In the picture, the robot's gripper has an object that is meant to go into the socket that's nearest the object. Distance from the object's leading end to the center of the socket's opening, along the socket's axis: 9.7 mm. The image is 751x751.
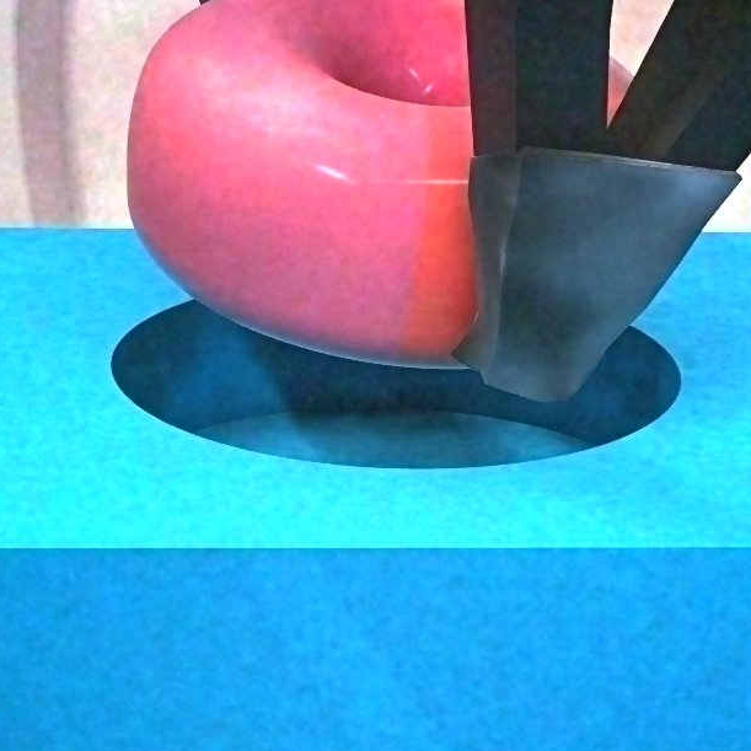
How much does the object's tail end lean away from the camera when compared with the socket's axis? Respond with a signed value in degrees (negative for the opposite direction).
-5
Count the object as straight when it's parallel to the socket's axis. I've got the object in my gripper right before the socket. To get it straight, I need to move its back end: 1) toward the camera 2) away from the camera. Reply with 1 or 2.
2
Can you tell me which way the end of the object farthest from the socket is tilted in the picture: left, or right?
Right
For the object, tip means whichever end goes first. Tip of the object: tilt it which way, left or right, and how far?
7° to the right
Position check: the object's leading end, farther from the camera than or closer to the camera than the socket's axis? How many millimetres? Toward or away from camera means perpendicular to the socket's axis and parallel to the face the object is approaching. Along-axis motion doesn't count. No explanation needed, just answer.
Farther, 2.3 mm
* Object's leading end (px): (379, 276)
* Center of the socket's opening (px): (396, 368)
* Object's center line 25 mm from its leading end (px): (414, 66)
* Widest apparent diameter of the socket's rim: 568 px
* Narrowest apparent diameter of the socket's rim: 191 px
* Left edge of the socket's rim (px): (111, 359)
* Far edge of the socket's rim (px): (399, 277)
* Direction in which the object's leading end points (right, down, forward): [-0.17, 0.90, 0.40]
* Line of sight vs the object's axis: 66°
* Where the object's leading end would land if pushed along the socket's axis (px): (376, 360)
